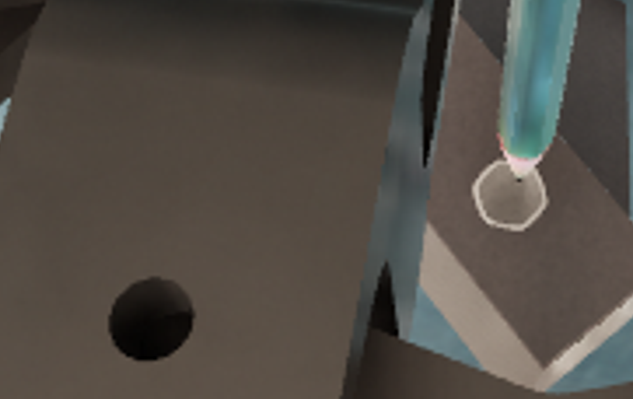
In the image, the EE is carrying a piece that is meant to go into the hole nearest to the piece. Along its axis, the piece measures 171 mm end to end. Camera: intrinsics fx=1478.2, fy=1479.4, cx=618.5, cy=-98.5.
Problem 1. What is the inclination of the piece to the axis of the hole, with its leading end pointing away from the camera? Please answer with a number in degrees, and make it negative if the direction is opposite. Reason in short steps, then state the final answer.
Leading end at [519, 180]
30 mm back along its center line: [532, 87]
If it were straight, that would be at [547, 97]
The difference has a component of 5.2 px away from the camera
At about 7.66 px/mm, that's 5.2 / 7.66 = 0.7 mm
Its rear end leans asin(0.7 / 30) = 1° that way, so its leading end points toward the camera
So: -1
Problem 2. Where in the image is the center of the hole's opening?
[510, 194]
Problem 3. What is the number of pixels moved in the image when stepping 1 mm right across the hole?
7.1
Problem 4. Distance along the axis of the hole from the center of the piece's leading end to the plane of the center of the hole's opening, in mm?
5.8 mm
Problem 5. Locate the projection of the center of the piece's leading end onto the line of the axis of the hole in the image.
[514, 180]
